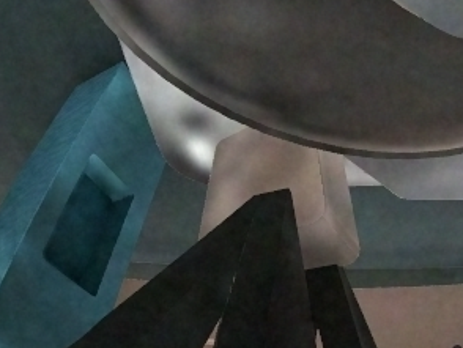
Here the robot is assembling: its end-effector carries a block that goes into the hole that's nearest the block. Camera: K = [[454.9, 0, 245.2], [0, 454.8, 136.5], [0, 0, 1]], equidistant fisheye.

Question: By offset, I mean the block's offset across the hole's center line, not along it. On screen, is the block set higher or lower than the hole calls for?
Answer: lower

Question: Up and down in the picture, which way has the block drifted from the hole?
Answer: Down

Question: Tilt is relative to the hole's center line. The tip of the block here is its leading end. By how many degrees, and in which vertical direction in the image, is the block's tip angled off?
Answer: 3.6° down

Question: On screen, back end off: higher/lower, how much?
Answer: Higher, 3.6°

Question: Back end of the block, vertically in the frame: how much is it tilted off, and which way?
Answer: 3.6°, up

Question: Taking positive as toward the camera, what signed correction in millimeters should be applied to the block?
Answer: +12.4 mm

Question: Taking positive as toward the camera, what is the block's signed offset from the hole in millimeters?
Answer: -12.4 mm

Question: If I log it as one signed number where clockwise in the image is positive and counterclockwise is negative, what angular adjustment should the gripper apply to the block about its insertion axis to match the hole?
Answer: 2.4°
